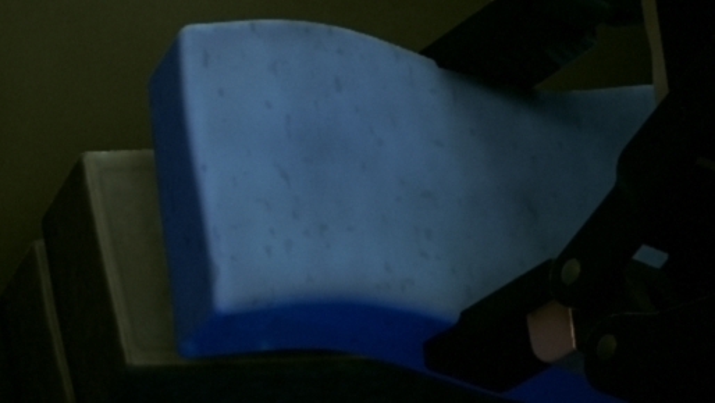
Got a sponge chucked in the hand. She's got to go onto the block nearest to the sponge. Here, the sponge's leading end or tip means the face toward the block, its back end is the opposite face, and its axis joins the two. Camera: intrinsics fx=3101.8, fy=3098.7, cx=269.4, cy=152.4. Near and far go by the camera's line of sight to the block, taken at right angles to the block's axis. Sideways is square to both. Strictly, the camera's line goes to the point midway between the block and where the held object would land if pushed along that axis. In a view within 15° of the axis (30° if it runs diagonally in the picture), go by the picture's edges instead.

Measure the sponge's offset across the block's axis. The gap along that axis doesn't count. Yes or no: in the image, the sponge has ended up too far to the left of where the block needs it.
No

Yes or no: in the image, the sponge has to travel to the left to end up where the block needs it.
Yes

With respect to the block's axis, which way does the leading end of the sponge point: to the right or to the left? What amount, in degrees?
left, 2°

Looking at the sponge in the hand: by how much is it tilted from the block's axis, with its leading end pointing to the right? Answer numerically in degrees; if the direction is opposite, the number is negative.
-2

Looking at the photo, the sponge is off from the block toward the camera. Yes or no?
Yes

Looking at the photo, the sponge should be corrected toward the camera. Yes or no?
No

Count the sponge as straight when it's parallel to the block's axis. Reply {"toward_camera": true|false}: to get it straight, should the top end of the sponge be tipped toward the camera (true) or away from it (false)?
{"toward_camera": true}

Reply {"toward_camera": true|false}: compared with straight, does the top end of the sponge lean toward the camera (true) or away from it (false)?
{"toward_camera": false}

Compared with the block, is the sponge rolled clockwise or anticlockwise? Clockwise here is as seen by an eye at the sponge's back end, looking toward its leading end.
clockwise

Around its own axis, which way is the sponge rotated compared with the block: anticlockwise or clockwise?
clockwise
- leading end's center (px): (412, 244)
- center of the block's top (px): (394, 250)
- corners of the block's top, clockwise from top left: (77, 146), (633, 138), (698, 350), (125, 376)
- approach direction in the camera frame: [-0.33, 0.50, 0.80]
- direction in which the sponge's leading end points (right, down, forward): [-0.38, 0.50, 0.78]
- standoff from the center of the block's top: 7.2 mm
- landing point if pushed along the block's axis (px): (399, 261)
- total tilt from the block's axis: 3°
